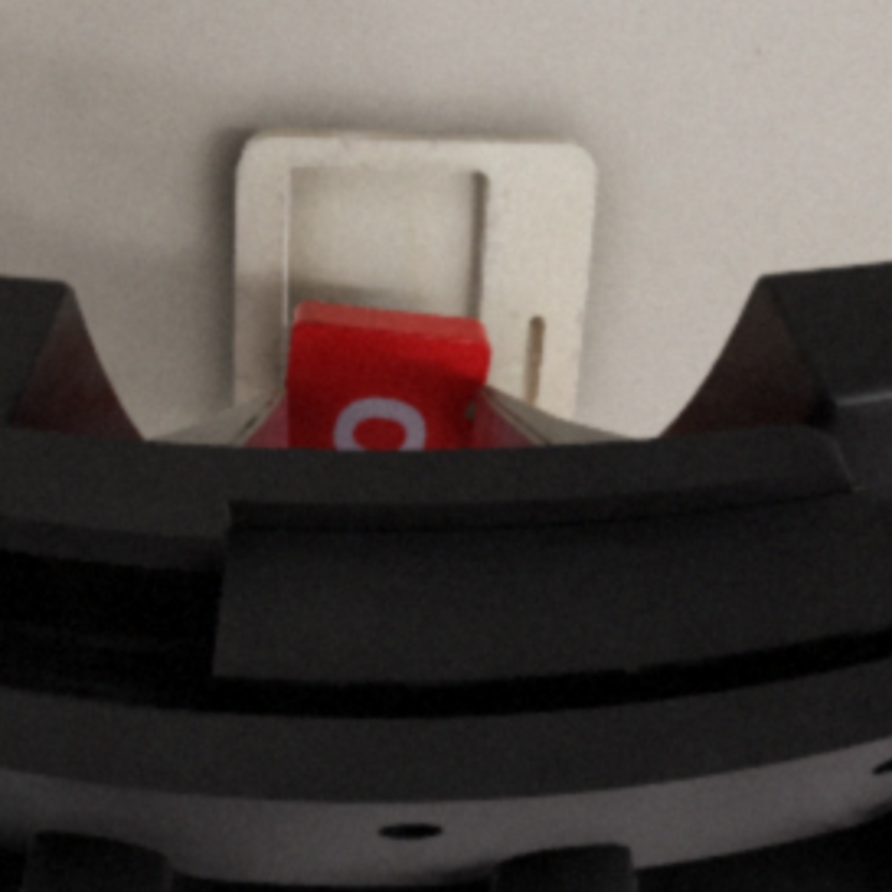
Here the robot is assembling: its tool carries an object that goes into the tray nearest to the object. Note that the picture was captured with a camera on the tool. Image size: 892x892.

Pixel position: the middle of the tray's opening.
(380, 355)

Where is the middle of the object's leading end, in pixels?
(379, 394)

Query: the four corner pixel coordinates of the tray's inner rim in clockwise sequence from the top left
(287, 164), (491, 170), (463, 517), (279, 512)

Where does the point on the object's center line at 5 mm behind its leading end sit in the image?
(380, 408)

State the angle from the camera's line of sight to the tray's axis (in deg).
24.6 degrees

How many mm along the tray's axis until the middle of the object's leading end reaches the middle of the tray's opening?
10.2 mm

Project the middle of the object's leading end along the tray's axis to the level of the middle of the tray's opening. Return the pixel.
(378, 369)

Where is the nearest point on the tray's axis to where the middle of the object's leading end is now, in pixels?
(381, 380)

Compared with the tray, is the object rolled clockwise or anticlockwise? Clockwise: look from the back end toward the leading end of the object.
clockwise

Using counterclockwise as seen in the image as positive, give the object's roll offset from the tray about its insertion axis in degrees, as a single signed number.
-5.1

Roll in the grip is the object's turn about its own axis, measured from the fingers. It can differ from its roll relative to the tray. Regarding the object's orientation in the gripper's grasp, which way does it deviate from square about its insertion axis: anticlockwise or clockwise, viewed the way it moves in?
Clockwise

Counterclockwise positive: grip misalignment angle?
-6.9°

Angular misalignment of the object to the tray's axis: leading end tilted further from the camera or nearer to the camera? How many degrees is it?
nearer, 0.2 degrees

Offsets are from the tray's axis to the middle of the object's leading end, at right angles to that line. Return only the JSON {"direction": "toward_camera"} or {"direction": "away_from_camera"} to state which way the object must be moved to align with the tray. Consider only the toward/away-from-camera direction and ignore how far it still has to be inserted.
{"direction": "toward_camera"}

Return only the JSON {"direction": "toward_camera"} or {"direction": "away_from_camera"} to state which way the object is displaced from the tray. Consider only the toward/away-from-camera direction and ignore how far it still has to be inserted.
{"direction": "away_from_camera"}

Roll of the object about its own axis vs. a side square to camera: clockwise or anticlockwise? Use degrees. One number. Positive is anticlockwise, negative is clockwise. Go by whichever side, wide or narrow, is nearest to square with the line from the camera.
-9.1

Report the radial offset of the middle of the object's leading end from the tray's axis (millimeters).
2.7 mm
